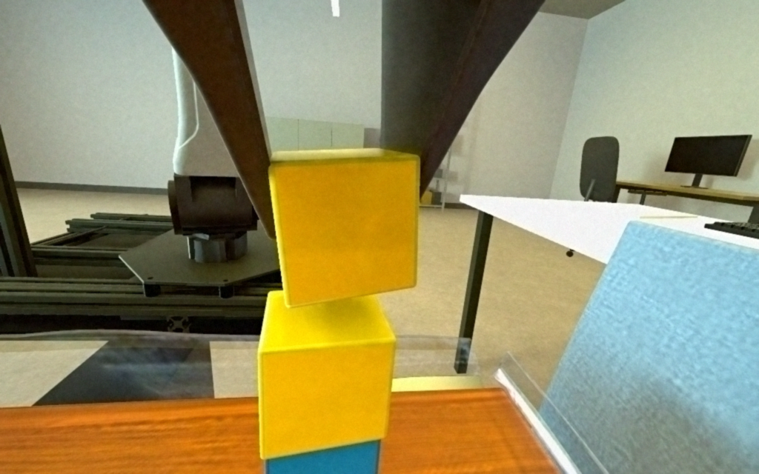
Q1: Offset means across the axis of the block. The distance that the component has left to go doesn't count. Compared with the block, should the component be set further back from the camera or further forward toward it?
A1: Further forward
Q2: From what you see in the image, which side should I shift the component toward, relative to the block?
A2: The left
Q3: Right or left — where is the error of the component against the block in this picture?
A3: Right
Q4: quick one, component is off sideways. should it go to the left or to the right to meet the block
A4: to the left
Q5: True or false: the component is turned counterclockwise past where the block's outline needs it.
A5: True
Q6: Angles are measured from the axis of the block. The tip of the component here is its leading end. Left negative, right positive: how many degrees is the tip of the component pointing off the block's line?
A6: 5°
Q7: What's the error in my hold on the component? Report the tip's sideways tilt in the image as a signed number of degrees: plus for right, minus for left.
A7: 5°
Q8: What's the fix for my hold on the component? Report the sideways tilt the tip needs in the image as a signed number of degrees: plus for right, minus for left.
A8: -5°
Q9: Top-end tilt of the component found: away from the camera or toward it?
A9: The top end is tilted 3° toward the camera.
